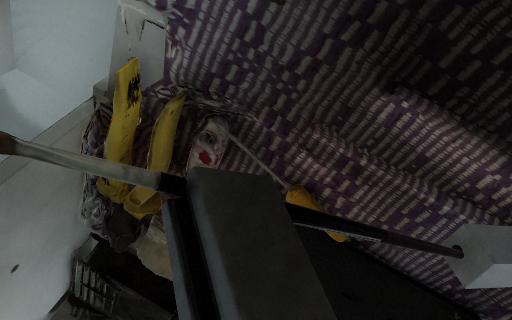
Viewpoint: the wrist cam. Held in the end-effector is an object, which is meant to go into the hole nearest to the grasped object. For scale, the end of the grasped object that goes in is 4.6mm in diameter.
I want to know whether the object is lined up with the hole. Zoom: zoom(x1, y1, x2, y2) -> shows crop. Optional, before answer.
zoom(402, 190, 512, 300)
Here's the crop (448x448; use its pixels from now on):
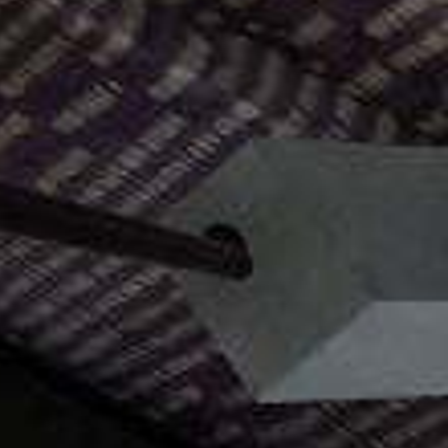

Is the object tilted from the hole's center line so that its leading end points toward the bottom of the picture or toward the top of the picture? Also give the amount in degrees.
down, 7.1 degrees

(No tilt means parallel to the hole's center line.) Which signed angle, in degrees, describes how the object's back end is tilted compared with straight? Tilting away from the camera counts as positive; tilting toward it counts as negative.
-10.2°

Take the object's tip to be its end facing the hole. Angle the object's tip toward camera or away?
toward

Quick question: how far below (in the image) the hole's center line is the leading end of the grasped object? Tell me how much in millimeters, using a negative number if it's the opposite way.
1.5

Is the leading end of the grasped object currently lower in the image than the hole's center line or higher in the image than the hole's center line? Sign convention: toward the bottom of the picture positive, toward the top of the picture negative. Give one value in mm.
1.5

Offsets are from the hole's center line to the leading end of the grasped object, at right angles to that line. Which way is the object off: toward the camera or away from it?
Toward the camera, 5.8 mm.

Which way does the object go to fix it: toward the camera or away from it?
Away from the camera, 5.8 mm.
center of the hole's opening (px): x=223, y=251
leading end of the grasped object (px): x=243, y=266
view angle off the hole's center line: 39.0 degrees
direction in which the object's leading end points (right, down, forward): [0.81, 0.26, 0.52]
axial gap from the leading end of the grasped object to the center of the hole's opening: 4.4 mm
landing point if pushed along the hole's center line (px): x=272, y=266
